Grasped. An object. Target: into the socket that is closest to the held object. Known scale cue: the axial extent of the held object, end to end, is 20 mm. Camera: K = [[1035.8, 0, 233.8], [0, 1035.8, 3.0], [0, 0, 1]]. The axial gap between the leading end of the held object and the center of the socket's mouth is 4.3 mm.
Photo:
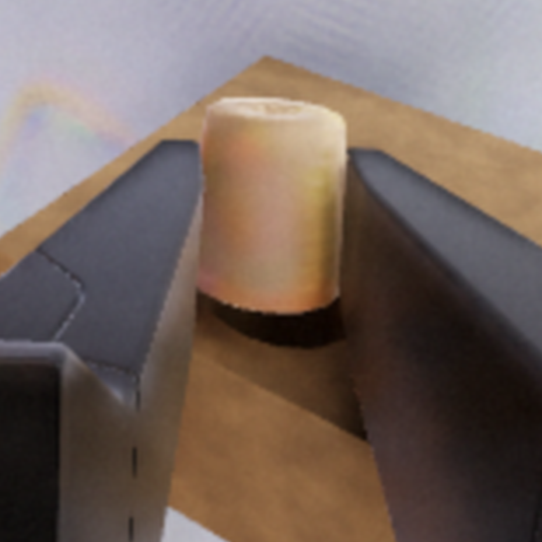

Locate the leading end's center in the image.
(262, 287)

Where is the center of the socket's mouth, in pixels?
(277, 303)

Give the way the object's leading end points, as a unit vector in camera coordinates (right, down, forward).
[-0.06, 0.98, 0.17]

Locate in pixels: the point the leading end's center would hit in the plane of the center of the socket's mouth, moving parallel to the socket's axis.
(258, 319)

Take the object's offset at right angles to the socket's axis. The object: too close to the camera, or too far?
Too close

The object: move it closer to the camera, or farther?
Farther

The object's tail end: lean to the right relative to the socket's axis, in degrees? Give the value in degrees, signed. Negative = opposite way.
-3

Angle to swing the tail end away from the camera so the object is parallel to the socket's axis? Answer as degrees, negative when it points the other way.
-14

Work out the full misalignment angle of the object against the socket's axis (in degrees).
14°
